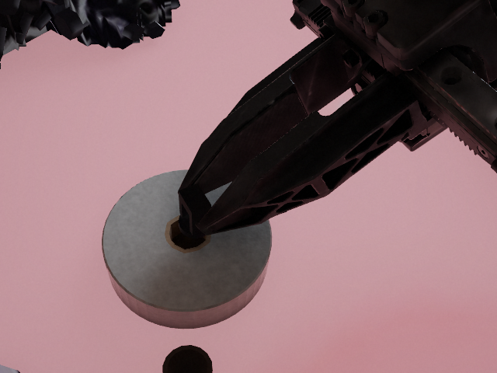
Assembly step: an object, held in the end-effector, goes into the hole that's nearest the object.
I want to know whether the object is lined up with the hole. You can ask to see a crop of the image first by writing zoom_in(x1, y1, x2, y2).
zoom_in(130, 190, 250, 310)
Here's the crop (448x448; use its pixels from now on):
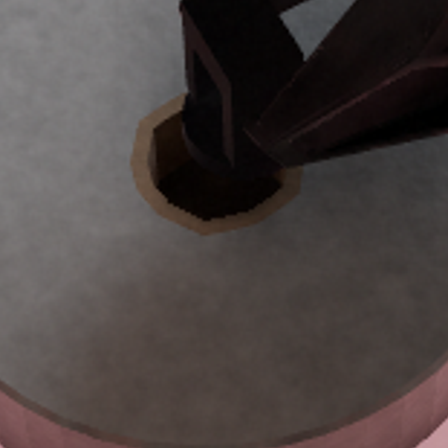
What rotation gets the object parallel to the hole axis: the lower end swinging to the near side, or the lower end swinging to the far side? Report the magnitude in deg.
1 degree to the near side
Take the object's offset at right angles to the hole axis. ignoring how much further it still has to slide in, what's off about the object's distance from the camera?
it's too close
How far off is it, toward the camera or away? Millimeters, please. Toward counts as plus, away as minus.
+3 mm
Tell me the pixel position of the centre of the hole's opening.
(218, 157)
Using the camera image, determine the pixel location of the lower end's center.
(244, 130)
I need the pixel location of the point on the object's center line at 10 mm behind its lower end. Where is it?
(243, 68)
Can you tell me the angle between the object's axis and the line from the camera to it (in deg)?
34
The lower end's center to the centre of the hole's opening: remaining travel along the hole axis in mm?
9 mm
